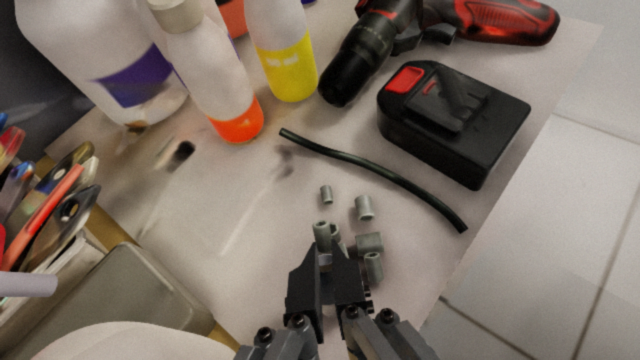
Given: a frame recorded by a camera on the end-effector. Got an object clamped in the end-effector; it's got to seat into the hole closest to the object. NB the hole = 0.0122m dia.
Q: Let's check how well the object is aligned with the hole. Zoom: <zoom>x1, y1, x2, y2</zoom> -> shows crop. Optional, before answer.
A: <zoom>260, 200, 360, 300</zoom>
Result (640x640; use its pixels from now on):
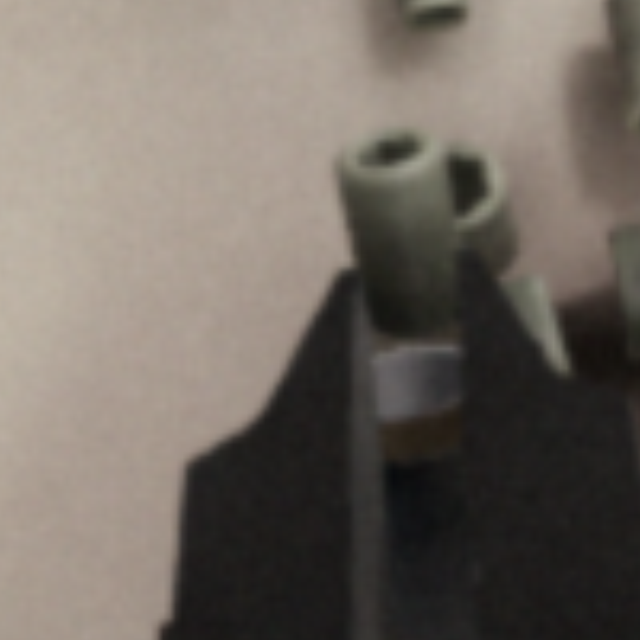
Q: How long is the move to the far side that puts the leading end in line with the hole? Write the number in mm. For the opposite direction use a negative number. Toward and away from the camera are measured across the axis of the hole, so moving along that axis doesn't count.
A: 2.4
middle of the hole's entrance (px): (408, 383)
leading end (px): (419, 313)
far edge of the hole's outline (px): (401, 352)
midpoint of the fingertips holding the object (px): (412, 268)
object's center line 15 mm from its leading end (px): (389, 165)
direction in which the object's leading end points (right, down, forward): [0.18, 0.93, 0.31]
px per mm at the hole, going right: 10.8
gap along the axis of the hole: 7.9 mm
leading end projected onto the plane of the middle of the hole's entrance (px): (436, 390)
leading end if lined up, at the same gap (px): (391, 307)
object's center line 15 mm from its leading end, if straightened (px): (387, 162)
